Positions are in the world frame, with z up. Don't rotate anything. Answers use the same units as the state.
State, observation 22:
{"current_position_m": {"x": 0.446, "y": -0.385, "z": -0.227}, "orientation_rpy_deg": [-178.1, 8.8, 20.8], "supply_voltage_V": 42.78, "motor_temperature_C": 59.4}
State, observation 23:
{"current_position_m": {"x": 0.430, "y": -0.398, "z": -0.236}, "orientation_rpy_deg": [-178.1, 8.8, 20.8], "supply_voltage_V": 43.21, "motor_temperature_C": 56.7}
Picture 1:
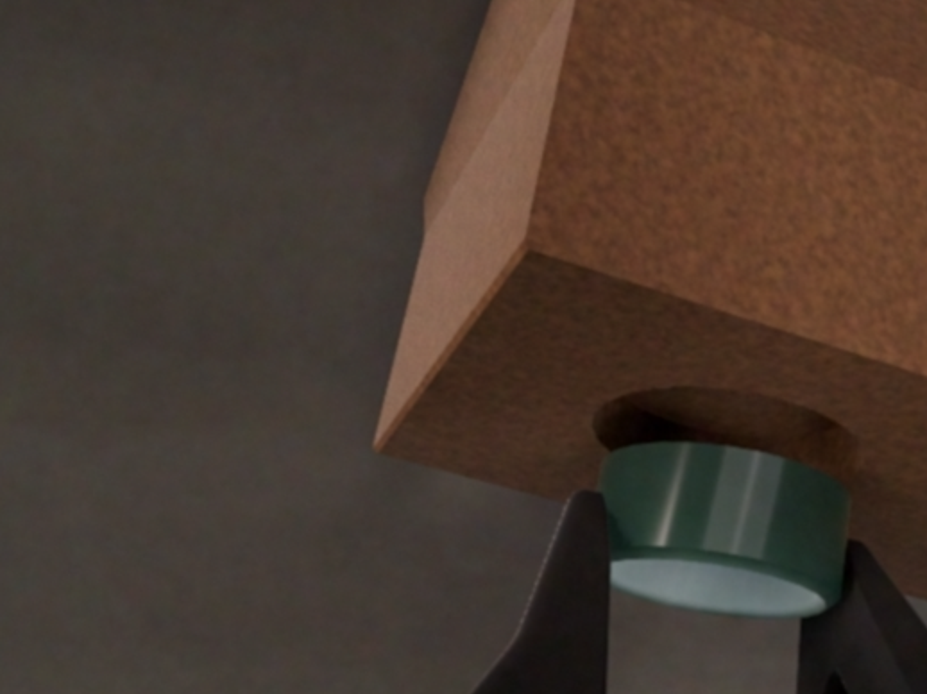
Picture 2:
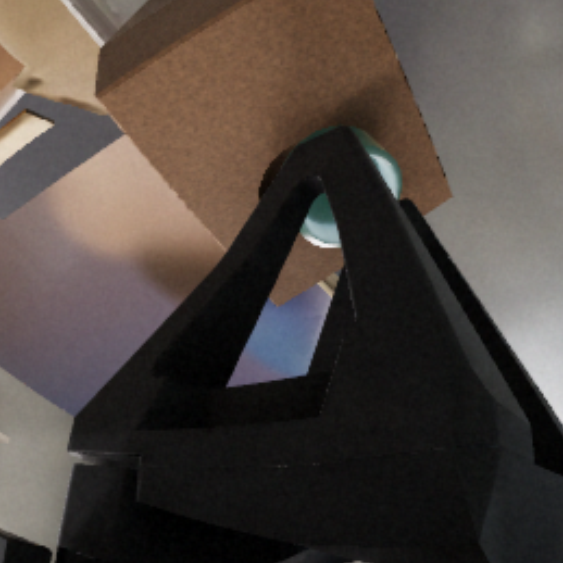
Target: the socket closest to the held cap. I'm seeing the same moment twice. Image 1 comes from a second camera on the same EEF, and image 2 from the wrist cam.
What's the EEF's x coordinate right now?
0.430 m

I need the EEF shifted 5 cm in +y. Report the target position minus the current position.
{"x": 0.000, "y": 0.050, "z": 0.000}

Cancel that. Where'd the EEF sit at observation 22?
{"x": 0.446, "y": -0.385, "z": -0.227}
